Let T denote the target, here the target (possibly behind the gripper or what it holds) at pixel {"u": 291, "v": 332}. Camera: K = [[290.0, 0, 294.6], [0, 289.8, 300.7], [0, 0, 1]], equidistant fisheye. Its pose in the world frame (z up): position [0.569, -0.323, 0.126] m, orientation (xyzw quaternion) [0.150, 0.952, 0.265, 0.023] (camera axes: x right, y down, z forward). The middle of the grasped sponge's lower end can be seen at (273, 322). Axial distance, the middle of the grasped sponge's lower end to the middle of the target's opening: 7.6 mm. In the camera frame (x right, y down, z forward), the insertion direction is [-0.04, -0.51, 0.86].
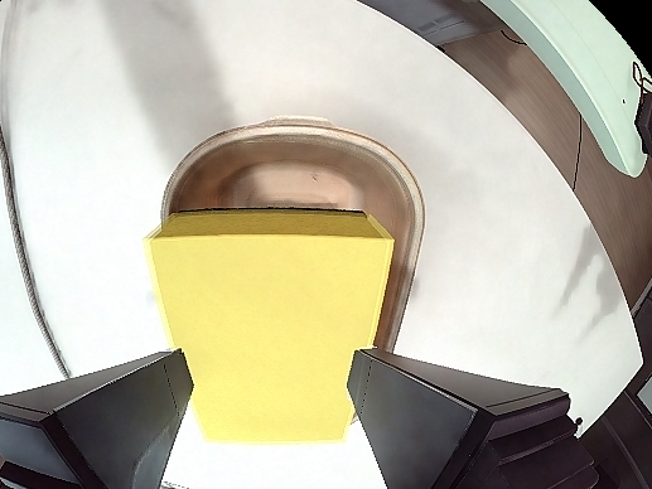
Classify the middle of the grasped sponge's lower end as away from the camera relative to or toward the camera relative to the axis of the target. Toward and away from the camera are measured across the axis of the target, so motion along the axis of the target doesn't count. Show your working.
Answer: Leading end at (273, 322), target at (291, 332)
Gap along the axis ≈ 7.6 mm
Pushed straight in, it lands at (273, 312)
Its miss has a component of 20.1 px toward the camera
Scale that way ≈ 1.71 px/mm
Offset = 20.1 / 1.71 = 11.8 mm
So: Toward
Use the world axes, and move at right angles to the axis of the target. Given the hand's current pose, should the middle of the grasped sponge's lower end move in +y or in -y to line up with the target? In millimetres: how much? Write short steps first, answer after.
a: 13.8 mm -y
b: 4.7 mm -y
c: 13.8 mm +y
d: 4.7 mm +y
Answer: Move right ≈ 8.2 mm, along [-0.95, 0.32, 0.00]
Move away from the camera ≈ 11.8 mm, along [0.32, 0.95, 0.00]
y: 8.2 × 0.32 + 11.8 × 0.95 = 13.8 mm
So: c
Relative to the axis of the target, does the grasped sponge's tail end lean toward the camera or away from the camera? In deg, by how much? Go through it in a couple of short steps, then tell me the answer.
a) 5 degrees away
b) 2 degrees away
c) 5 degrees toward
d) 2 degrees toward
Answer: If it were straight, the grasped sponge would be seen about 35° from end-on
It's seen about 37° from end-on
Its tail end leans 37 - 35 = 2° away from the camera, so its leading end points toward the camera
So: b
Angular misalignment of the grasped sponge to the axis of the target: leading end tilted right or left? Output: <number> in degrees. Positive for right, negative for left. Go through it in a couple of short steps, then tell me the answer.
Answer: Leading end at (273, 322)
30 mm back along its center line: (271, 371)
If it were straight, that would be at (271, 369)
The difference has a component of 0.2 px right
At about 2.74 px/mm, that's 0.2 / 2.74 = 0.1 mm
Its tail end leans asin(0.1 / 30) = 0° that way
So: 0
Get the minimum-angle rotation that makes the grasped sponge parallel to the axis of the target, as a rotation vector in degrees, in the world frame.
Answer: [2, -1, 0]
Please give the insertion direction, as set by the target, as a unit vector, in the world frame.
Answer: [0.00, 0.00, -1.00]
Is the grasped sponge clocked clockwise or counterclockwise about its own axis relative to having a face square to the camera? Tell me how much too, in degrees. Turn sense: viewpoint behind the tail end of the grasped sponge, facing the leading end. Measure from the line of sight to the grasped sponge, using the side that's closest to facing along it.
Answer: Counterclockwise, 3 degrees
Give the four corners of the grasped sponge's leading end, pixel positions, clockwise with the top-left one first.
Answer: (178, 208), (367, 208), (336, 394), (213, 393)
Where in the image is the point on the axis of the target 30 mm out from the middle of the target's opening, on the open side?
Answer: (292, 376)
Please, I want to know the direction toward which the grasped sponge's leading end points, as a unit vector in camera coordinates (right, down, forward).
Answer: [-0.04, -0.54, 0.84]
